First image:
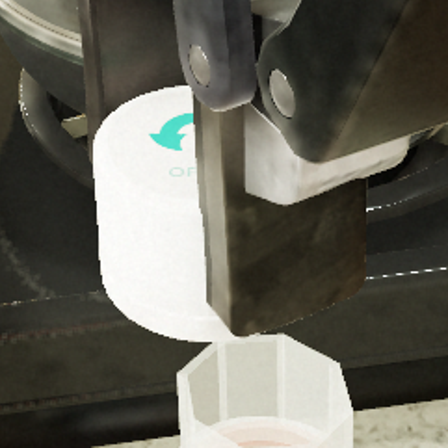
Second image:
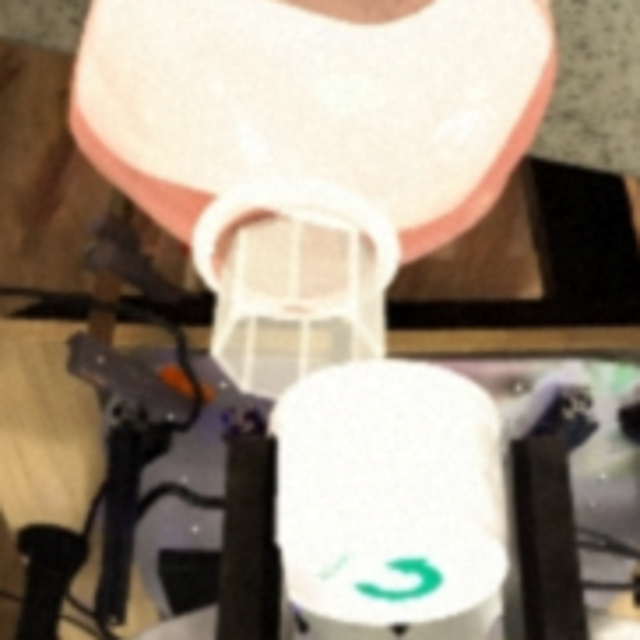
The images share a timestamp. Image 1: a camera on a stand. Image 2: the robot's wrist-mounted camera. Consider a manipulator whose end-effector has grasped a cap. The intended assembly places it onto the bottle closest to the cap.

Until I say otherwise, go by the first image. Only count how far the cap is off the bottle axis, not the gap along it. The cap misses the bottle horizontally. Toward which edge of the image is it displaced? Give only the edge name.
left
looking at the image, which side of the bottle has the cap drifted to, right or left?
left
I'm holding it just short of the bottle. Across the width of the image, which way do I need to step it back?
To the right.
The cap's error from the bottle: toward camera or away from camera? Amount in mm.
Away from camera, 9.8 mm.
